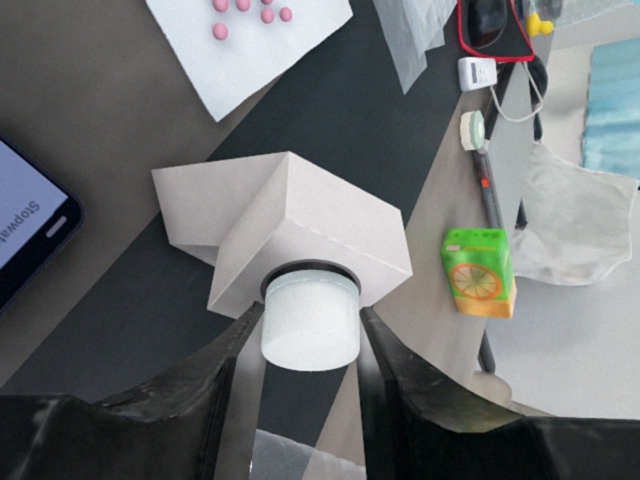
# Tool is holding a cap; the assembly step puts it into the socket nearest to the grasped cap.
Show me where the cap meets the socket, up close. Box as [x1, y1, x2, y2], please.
[260, 200, 460, 400]
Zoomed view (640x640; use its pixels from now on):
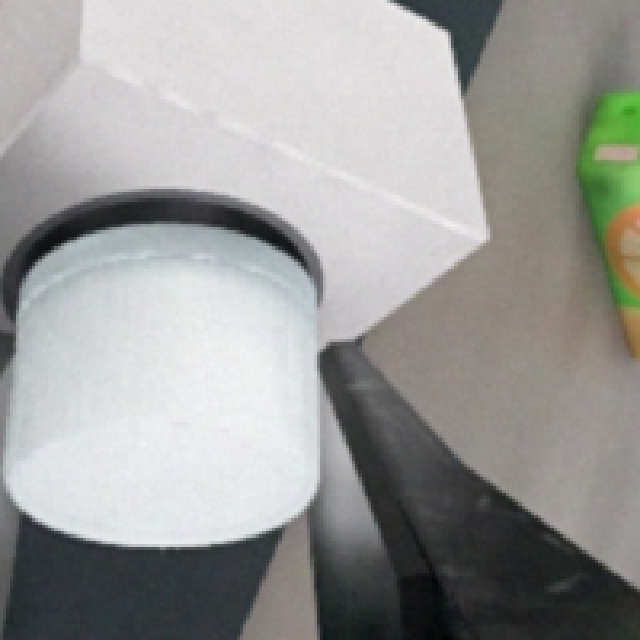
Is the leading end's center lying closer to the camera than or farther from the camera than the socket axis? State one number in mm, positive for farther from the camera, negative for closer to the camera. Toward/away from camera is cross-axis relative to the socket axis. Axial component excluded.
-2
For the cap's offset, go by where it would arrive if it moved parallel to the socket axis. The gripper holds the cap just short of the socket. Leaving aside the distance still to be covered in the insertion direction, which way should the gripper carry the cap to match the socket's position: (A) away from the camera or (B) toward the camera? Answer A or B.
A
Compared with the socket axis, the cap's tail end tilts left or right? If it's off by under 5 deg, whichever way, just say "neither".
neither
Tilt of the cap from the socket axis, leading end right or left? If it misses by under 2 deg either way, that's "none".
none
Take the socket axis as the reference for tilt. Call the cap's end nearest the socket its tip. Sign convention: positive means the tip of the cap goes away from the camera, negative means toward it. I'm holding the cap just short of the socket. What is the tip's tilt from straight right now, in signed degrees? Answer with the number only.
-5
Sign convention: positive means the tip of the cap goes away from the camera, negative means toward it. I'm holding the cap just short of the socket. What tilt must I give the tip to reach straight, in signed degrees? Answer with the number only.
5
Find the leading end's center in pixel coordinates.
x=167, y=306
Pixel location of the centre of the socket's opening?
x=162, y=293
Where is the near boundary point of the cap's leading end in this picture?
x=168, y=222
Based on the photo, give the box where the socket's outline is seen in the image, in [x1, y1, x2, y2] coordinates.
[13, 198, 310, 374]
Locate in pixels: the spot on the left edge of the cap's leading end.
x=16, y=303
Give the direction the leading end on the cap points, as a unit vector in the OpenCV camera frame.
[0.01, -0.79, 0.61]
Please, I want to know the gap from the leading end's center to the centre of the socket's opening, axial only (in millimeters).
3
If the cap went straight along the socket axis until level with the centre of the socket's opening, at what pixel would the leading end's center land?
x=167, y=283
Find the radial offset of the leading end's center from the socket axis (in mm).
2
